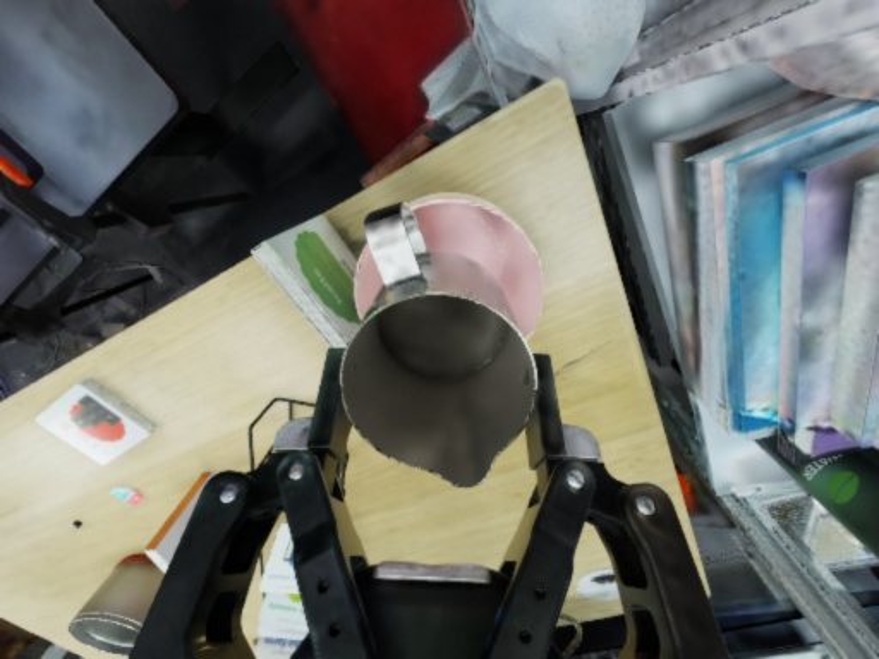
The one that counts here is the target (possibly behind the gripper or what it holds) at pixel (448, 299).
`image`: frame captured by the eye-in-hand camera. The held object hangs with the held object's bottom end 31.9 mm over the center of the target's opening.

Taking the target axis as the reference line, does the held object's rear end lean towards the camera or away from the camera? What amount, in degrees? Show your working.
Leading end at (441, 319)
50 mm back along its center line: (439, 352)
If it were straight, that would be at (438, 368)
The difference has a component of 14.8 px towards the camera
At about 1.9 px/mm, that's 14.8 / 1.9 = 7.8 mm
Its rear end leans asin(7.8 / 50) = 9° that way, so its leading end points away from the camera
=> Towards, 9 degrees

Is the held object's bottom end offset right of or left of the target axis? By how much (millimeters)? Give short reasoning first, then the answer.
Leading end at (441, 319), target at (448, 299)
Gap along the axis ≈ 31.9 mm
Pushed straight in, it lands at (442, 298)
Its miss has a component of 5.9 px left
Scale that way ≈ 1.51 px/mm
Offset = 5.9 / 1.51 = 3.9 mm
=> Left, 3.9 mm

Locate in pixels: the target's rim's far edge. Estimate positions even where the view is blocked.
(444, 375)

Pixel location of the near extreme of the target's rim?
(453, 201)

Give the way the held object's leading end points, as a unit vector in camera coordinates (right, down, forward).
[0.02, -0.32, 0.95]
